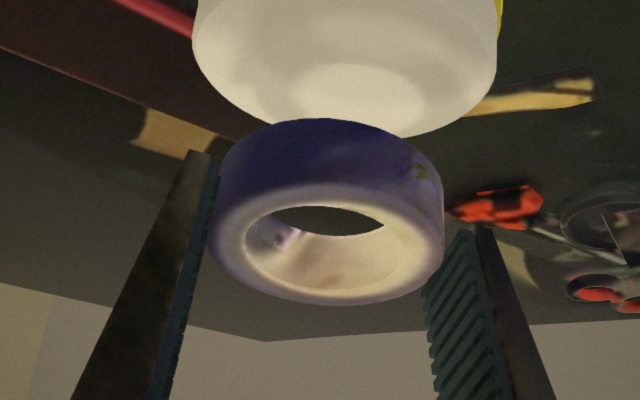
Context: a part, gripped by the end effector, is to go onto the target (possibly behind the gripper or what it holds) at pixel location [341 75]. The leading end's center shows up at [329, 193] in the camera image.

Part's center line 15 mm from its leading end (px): [324, 245]
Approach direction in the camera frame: [0.11, -0.93, 0.35]
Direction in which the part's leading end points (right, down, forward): [0.09, -0.80, 0.59]
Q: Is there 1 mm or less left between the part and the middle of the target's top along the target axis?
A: No
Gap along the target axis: 29.7 mm
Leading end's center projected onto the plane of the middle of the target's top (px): [341, 88]
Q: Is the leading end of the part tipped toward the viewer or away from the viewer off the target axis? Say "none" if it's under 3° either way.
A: Away
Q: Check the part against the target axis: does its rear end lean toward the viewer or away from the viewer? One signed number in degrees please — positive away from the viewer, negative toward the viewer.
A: -15
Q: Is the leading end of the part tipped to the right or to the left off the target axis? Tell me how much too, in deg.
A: Left, 1°
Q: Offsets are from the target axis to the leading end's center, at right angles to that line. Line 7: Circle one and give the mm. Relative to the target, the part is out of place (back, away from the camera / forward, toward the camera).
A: Back, away from the camera, 6.1 mm
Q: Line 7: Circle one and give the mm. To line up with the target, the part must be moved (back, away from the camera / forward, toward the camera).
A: Forward, toward the camera, 6.1 mm
